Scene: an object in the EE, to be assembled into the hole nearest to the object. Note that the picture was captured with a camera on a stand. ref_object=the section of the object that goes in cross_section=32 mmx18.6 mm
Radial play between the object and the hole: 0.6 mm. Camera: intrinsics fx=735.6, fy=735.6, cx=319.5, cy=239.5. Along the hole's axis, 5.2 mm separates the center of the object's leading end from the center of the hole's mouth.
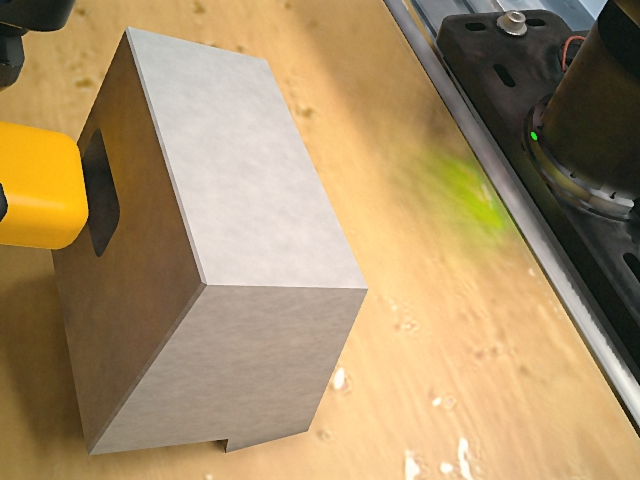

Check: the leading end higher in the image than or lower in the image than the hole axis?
lower

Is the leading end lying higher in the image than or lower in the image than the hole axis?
lower

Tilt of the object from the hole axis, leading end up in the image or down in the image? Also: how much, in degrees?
down, 3 degrees

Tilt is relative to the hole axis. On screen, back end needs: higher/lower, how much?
Lower, 3°

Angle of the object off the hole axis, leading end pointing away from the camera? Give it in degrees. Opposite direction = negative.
+2

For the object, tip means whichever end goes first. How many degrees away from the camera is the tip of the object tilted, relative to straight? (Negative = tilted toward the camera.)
2°

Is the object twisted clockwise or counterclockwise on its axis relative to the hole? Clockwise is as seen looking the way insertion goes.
clockwise

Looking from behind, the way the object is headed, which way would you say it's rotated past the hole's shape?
Clockwise.

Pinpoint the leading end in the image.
(78,193)

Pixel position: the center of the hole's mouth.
(97,192)

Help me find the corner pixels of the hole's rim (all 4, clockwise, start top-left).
(98,121), (122,216), (96,265), (76,171)

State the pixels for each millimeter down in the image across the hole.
3.8

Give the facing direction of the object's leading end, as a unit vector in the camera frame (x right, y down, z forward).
[0.78, 0.11, 0.62]

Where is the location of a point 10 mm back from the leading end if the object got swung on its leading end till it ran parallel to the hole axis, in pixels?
(38,189)
